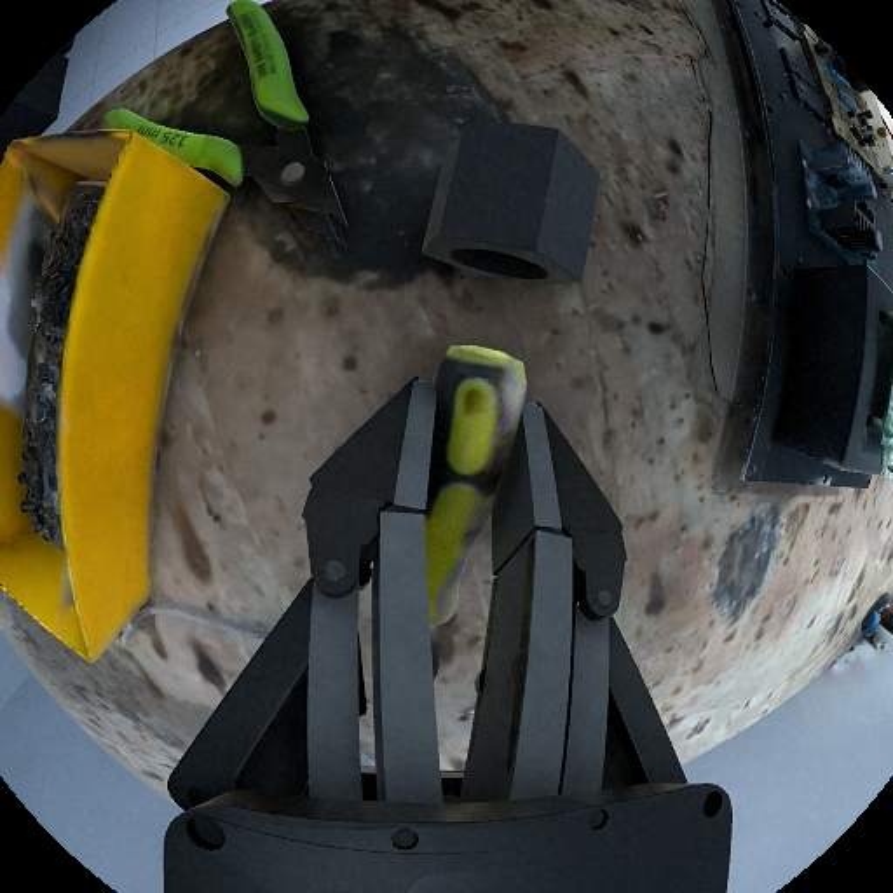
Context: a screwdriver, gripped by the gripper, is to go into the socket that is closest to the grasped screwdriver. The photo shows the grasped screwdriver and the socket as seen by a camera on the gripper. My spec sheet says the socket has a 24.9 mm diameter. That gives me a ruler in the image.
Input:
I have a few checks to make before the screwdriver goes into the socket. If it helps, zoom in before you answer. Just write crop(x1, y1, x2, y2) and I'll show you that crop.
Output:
crop(210, 10, 740, 540)
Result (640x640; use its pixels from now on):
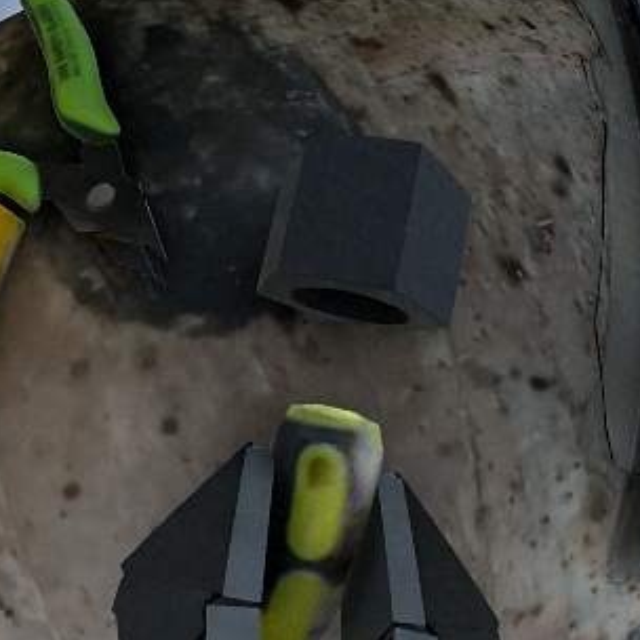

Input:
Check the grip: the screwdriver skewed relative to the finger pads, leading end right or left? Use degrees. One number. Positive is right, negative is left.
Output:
-0.8

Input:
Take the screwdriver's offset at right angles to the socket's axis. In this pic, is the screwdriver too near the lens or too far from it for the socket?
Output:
Too far

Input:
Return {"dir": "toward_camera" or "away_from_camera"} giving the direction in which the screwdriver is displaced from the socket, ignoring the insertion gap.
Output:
{"dir": "away_from_camera"}

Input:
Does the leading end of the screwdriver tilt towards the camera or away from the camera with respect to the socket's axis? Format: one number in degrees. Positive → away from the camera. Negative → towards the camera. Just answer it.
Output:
-1.5

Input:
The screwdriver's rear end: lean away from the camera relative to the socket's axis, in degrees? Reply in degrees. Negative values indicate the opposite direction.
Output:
1.5

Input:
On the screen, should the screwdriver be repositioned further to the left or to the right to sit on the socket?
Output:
It should be repositioned further to the left.

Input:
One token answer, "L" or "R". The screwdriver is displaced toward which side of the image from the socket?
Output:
R

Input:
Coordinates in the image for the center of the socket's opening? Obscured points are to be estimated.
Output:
[349, 307]

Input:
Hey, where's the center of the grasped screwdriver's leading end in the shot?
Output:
[336, 408]

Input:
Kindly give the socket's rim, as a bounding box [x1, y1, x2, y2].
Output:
[288, 287, 410, 324]

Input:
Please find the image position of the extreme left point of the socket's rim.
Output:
[288, 295]

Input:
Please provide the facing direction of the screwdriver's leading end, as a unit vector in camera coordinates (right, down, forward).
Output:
[0.20, -0.94, -0.29]

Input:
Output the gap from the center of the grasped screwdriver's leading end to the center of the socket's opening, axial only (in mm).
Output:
21

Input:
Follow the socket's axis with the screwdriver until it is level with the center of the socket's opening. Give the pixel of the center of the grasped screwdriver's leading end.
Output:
[356, 312]

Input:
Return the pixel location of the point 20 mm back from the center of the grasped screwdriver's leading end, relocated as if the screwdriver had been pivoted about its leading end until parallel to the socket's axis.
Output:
[316, 499]
